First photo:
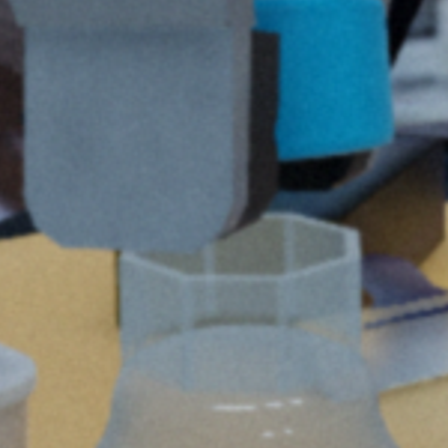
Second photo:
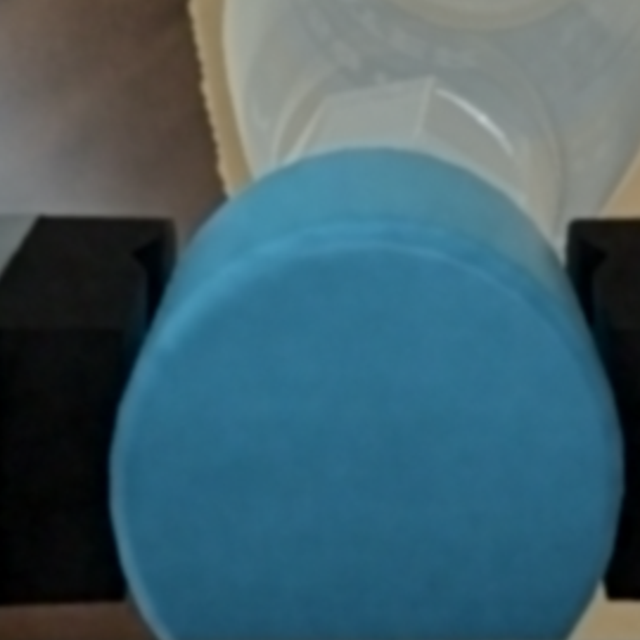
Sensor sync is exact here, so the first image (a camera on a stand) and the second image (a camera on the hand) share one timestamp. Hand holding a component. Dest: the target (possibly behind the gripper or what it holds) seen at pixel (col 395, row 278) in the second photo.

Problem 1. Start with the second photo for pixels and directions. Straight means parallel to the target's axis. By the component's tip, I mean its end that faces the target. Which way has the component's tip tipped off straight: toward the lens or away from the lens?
Away from the lens, by 7°.
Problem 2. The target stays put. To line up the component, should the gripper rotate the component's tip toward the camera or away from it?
Rotate the tip 7° toward the camera.
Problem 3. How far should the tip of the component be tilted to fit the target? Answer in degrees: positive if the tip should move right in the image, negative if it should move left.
+6°
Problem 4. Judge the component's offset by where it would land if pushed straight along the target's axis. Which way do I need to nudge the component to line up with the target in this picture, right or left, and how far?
Right, 1 mm
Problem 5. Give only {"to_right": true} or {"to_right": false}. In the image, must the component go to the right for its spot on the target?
{"to_right": true}
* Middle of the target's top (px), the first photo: (242, 243)
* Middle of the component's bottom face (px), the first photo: (241, 155)
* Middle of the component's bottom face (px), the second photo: (369, 354)
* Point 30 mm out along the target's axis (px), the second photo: (330, 588)
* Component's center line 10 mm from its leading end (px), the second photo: (368, 438)
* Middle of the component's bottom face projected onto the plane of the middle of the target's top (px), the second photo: (386, 282)
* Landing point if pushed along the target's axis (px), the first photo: (243, 246)
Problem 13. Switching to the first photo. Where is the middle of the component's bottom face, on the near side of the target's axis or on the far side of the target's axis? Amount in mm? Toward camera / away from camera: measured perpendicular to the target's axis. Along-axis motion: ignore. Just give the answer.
Near side, 1 mm
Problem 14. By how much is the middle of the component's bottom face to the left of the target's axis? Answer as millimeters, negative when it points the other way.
0
